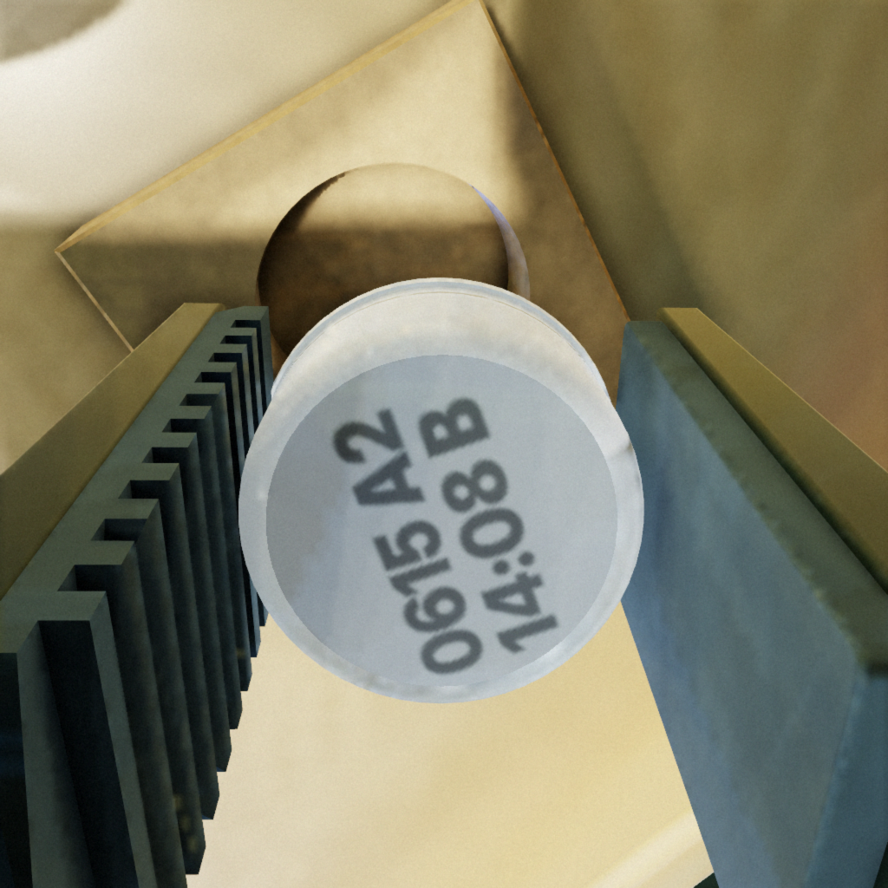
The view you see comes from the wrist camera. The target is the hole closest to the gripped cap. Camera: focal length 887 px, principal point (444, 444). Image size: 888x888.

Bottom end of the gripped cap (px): (438, 453)
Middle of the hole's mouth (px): (395, 306)
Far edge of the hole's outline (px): (441, 423)
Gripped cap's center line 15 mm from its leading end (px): (440, 507)
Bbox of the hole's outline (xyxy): [255, 162, 530, 432]
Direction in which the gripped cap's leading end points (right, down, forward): [-0.02, -0.26, 0.97]
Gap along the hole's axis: 29 mm
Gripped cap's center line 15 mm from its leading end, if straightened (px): (469, 534)
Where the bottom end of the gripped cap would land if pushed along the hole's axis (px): (401, 354)
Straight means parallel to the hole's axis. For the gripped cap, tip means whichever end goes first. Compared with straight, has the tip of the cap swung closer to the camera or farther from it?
farther
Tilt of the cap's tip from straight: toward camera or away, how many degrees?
Away, 11°
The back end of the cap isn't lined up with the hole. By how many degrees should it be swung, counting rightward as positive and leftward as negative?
+5°
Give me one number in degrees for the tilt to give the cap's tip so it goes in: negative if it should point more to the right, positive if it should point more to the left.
+5°
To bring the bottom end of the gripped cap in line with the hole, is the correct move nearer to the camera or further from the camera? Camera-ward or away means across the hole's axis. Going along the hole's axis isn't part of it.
Nearer
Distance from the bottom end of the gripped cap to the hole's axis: 6 mm
